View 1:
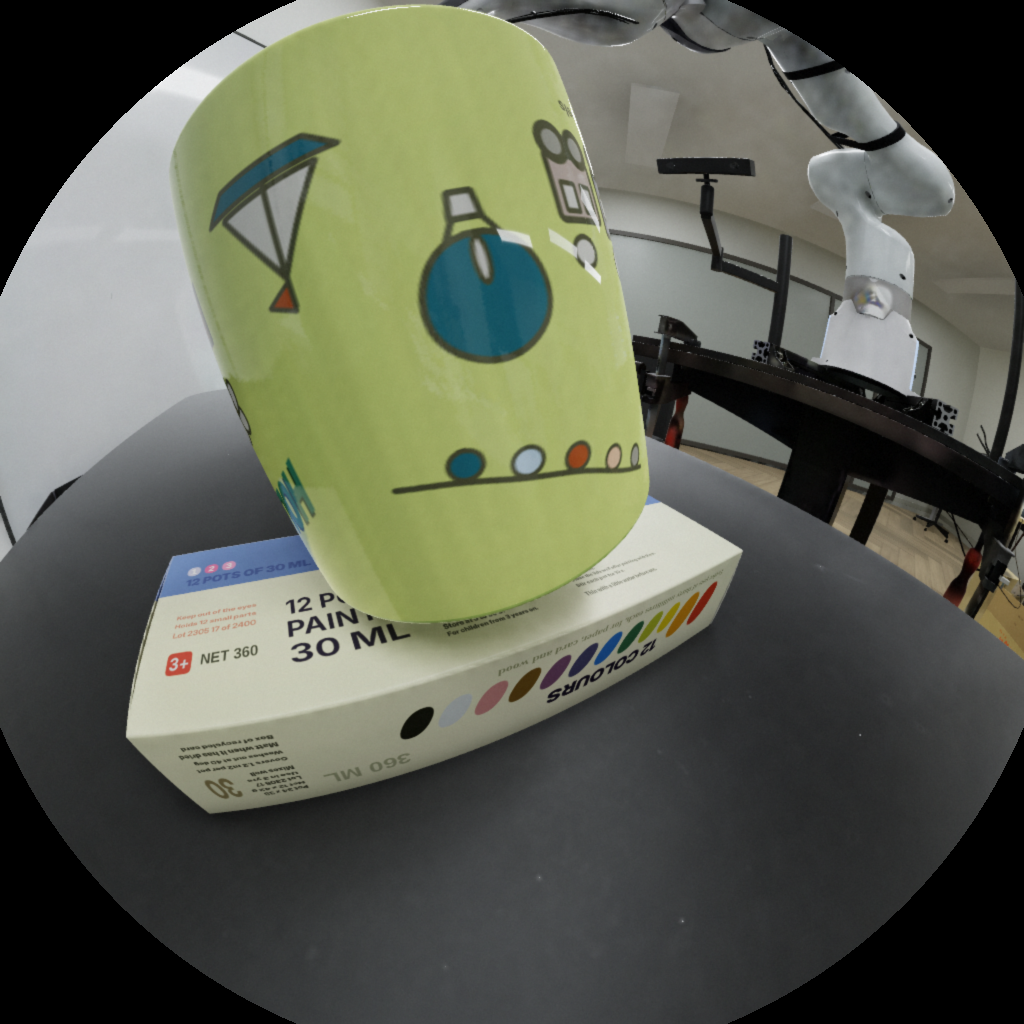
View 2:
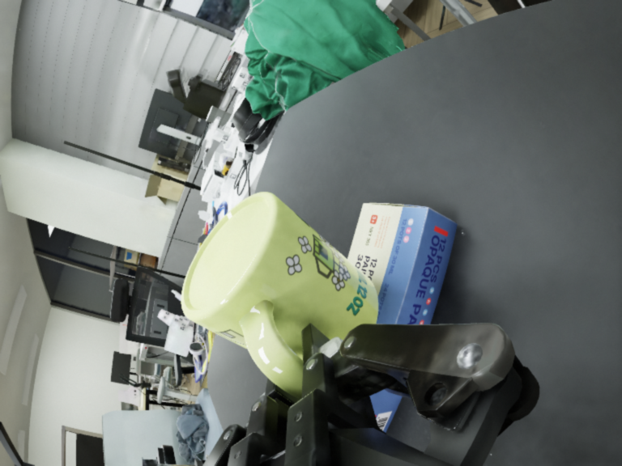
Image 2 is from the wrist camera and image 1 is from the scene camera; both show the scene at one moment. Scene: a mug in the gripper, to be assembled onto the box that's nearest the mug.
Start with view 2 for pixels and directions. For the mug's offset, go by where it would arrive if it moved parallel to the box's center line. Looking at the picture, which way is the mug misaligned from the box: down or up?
Up
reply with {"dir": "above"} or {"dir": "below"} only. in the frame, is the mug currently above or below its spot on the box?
{"dir": "above"}
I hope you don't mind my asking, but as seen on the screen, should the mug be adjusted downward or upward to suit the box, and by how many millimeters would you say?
Downward, 6.5 mm
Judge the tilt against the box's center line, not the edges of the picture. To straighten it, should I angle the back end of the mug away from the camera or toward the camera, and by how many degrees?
Away from the camera, 11 degrees
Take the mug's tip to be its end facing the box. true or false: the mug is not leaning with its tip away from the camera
false
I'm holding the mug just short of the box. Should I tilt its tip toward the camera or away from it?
Toward the camera.
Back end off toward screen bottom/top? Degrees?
Toward screen top, 18°
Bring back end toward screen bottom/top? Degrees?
Toward screen bottom, 18°
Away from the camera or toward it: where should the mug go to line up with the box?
Toward it
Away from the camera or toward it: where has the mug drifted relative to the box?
Away from it
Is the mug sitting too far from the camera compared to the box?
Yes
